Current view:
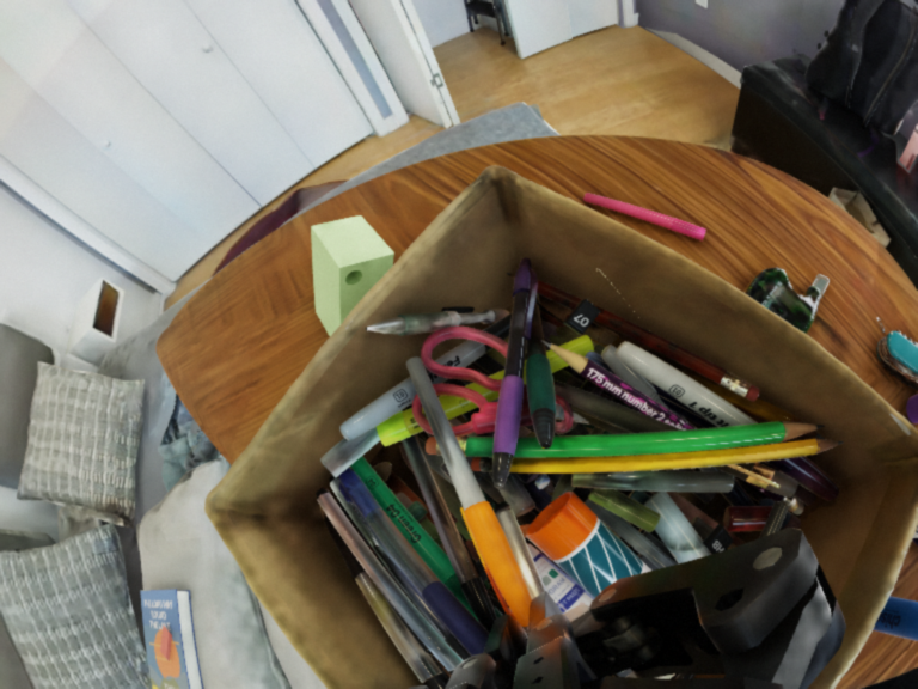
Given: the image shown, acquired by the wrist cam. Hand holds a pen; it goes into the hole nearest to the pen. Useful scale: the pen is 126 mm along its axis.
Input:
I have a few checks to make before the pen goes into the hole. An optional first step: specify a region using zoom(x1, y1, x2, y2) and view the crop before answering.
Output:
zoom(310, 260, 490, 440)
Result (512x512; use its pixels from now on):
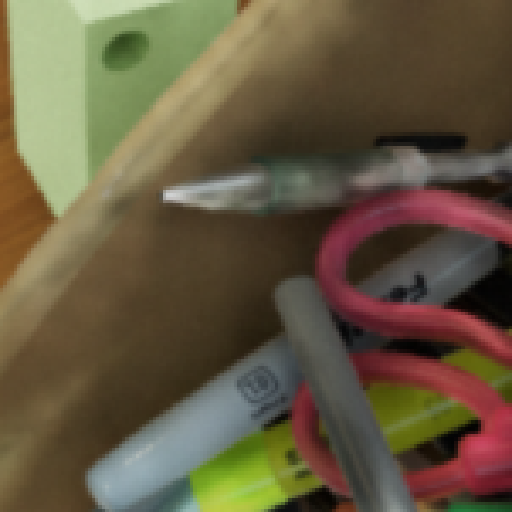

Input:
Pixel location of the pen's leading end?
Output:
[294, 289]

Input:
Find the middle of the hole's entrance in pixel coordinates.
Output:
[125, 51]

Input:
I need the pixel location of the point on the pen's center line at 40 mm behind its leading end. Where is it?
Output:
[378, 491]

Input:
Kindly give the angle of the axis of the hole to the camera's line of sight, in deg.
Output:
45°

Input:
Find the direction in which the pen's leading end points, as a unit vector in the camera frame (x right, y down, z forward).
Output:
[-0.37, -0.74, 0.56]

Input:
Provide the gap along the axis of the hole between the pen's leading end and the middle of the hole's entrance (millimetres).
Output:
66 mm

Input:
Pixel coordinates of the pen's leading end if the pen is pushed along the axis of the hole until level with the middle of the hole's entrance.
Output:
[128, 62]

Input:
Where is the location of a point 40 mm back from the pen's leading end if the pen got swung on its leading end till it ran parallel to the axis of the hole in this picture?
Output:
[430, 469]

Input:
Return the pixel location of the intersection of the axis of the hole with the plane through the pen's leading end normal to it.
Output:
[292, 279]

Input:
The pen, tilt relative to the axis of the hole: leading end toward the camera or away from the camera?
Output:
away

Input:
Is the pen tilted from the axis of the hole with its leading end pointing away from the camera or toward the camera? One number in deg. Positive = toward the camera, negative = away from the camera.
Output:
-5

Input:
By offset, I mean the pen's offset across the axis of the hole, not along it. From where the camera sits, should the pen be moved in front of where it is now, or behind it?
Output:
in front

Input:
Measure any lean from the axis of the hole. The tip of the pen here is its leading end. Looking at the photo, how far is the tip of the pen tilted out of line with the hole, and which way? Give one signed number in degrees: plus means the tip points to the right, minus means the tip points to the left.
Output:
12°

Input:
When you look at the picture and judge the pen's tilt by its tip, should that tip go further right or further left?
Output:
The tip should go further left.
